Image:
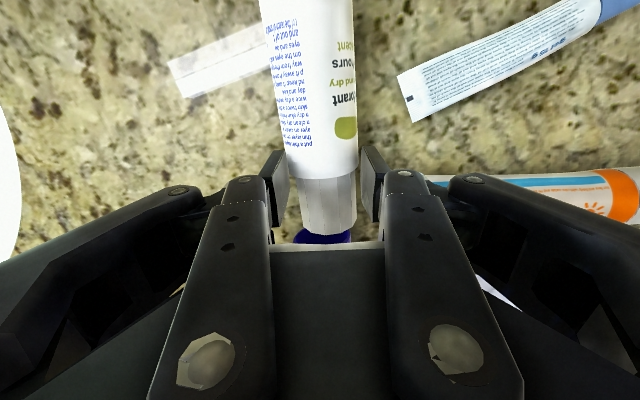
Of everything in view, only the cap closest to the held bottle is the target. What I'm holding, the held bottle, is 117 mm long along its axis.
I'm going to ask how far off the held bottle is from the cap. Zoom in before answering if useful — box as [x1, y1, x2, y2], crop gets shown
[150, 0, 460, 310]
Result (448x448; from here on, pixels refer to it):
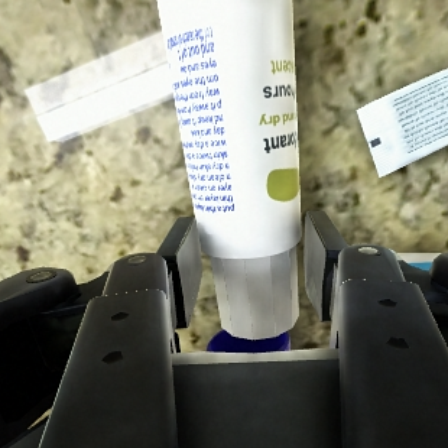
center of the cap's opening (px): (248, 340)
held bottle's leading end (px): (259, 316)
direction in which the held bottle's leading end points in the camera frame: [0.11, 0.88, 0.47]
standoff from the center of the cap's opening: 14.1 mm
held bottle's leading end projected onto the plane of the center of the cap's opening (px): (262, 346)
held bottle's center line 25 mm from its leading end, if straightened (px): (252, 257)
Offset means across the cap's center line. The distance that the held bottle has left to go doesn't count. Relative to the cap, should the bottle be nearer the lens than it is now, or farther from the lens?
Farther
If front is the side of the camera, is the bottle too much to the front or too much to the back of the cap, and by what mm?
Too much to the front, 6.7 mm.
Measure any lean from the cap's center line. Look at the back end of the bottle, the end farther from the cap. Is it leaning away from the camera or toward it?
Toward it
